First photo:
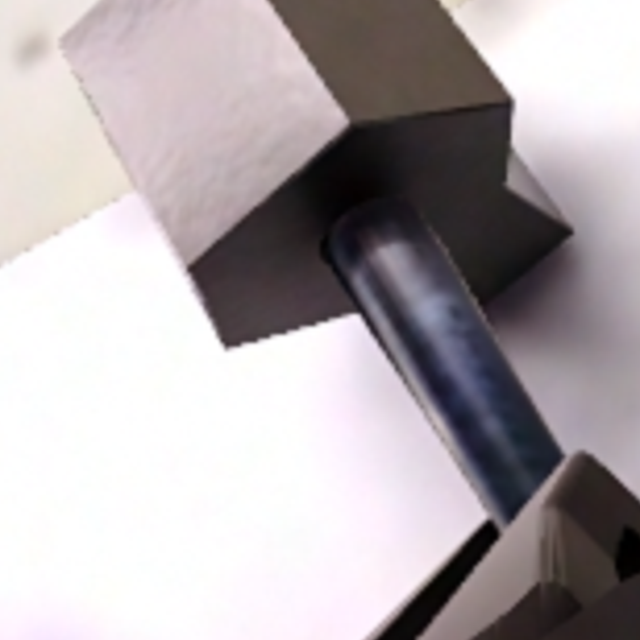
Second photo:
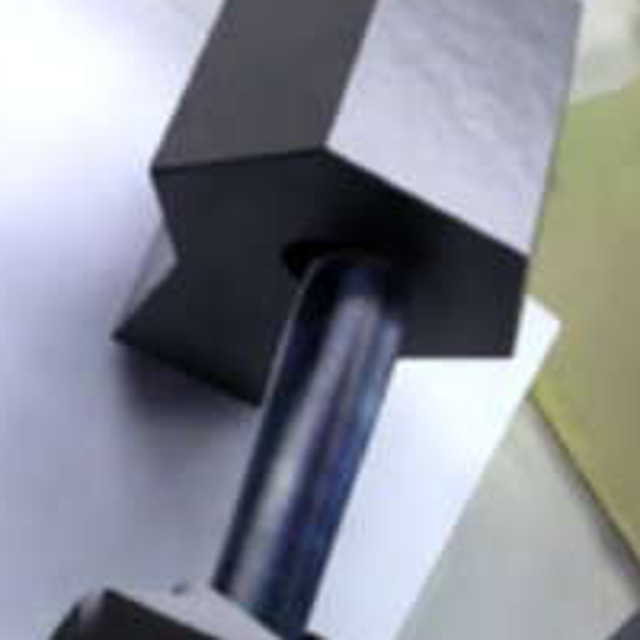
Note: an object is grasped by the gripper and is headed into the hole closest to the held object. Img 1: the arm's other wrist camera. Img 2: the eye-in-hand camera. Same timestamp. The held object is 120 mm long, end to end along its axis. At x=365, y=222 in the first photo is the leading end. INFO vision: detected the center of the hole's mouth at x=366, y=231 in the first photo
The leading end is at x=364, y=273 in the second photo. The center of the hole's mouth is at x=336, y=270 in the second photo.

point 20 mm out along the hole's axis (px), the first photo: x=432, y=332
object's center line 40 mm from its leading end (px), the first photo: x=503, y=444
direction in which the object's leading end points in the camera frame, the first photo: [-0.52, -0.76, 0.38]
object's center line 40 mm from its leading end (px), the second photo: x=273, y=552
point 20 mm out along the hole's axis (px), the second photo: x=295, y=397
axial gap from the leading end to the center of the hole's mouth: 1.3 mm
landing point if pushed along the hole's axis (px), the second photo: x=366, y=266
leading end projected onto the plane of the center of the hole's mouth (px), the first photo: x=361, y=216

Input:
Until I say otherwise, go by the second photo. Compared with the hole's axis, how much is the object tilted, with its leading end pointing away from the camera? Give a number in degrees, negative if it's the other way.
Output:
0.4

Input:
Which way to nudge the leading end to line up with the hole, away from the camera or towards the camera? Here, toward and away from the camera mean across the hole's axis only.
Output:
away

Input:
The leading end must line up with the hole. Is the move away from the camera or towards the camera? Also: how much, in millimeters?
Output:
away, 4.2 mm
